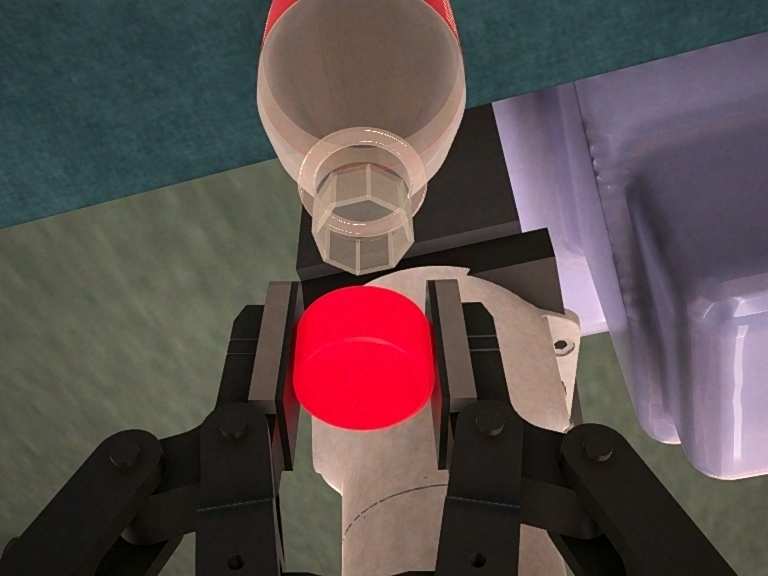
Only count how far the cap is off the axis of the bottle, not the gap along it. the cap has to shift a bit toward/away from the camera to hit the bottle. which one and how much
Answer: toward, 9.3 mm
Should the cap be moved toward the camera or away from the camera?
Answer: toward the camera
